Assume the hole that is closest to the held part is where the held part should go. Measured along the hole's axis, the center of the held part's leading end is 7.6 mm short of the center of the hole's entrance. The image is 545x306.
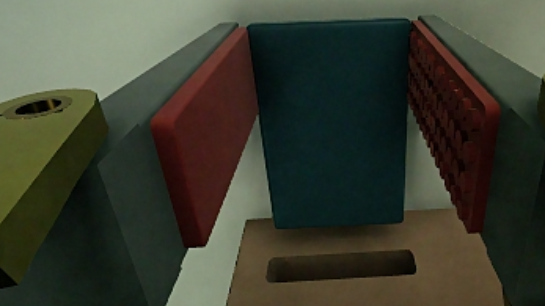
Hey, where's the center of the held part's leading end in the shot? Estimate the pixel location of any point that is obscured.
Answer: x=339, y=223

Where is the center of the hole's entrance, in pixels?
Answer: x=341, y=265

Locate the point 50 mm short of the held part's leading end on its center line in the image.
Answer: x=331, y=68

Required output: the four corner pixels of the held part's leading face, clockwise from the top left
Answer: x=275, y=221, x=401, y=215, x=404, y=225, x=273, y=231

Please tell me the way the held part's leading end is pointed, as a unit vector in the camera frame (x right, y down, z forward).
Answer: [0.03, 0.89, 0.45]

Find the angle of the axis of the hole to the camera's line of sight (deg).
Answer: 40.2°

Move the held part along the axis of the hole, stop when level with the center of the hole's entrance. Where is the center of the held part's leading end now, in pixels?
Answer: x=340, y=240

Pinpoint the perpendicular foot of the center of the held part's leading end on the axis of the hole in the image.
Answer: x=340, y=248

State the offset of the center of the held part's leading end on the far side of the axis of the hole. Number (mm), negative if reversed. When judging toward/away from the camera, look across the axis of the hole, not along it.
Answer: 10

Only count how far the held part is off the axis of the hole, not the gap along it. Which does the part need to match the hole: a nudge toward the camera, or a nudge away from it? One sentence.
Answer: It needs a nudge toward the camera.

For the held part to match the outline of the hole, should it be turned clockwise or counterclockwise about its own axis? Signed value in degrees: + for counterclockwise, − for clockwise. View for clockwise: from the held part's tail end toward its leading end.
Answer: 0.4

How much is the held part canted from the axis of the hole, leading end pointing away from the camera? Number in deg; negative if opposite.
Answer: -5.4
